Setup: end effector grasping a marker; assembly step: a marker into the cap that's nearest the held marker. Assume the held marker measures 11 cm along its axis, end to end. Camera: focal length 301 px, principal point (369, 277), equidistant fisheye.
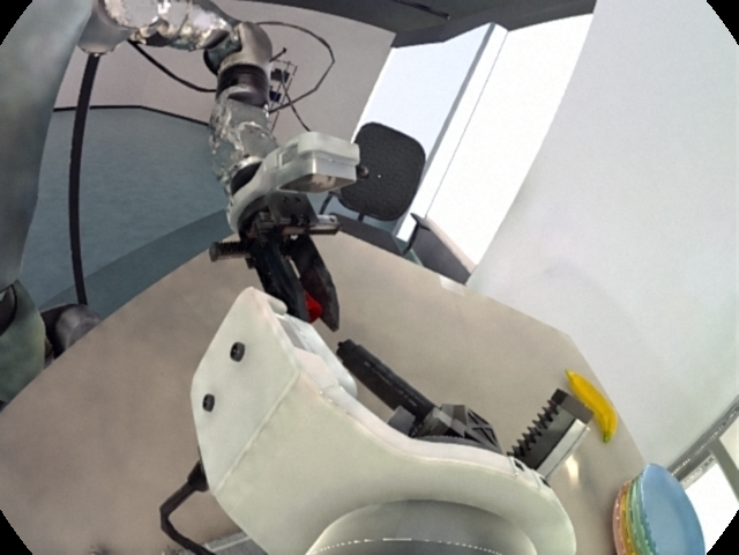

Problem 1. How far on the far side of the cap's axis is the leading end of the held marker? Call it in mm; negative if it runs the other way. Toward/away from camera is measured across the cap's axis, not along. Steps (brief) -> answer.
Leading end at (338, 342), cap at (311, 315)
Gap along the axis ≈ 29.2 mm
Pushed straight in, it lands at (312, 314)
Its miss has a component of 0.6 px to the near side
Scale that way ≈ 0.77 px/mm
Offset = 0.6 / 0.77 = 0.8 mm
Final answer: -0.8
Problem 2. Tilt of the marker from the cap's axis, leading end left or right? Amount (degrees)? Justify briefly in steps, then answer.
Leading end at (338, 342)
50 mm back along its center line: (397, 393)
If it were straight, that would be at (392, 398)
The difference has a component of 6.3 px right
At about 1.71 px/mm, that's 6.3 / 1.71 = 3.7 mm
Its rear end leans asin(3.7 / 50) = 4° that way, so its leading end points left
Final answer: Left, 4°
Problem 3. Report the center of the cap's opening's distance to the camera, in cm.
20.8 cm
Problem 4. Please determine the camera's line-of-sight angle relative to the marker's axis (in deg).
66°
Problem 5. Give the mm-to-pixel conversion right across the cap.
1.4
